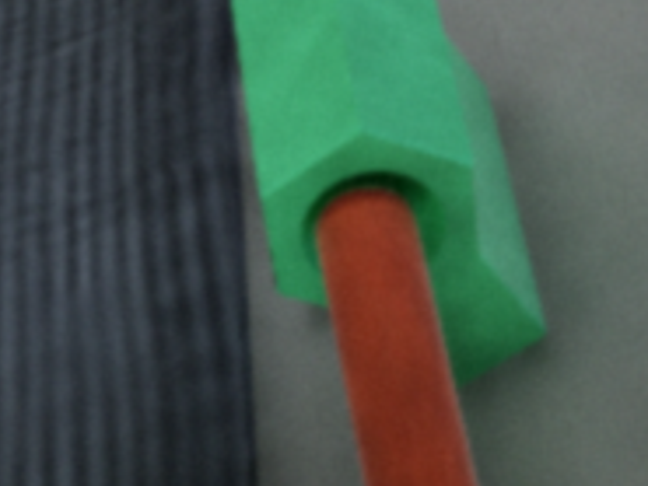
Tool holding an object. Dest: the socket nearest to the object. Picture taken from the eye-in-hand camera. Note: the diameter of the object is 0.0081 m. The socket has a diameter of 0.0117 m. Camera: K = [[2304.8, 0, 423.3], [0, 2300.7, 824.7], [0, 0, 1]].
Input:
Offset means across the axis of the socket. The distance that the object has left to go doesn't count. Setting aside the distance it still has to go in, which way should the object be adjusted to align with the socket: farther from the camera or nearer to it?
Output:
Farther
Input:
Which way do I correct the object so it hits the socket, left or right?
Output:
right
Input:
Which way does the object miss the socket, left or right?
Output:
left
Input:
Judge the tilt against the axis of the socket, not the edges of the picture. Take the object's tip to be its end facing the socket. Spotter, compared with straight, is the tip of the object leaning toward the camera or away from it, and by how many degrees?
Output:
Toward the camera, 4°
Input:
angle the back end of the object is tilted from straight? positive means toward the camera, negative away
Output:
-4°
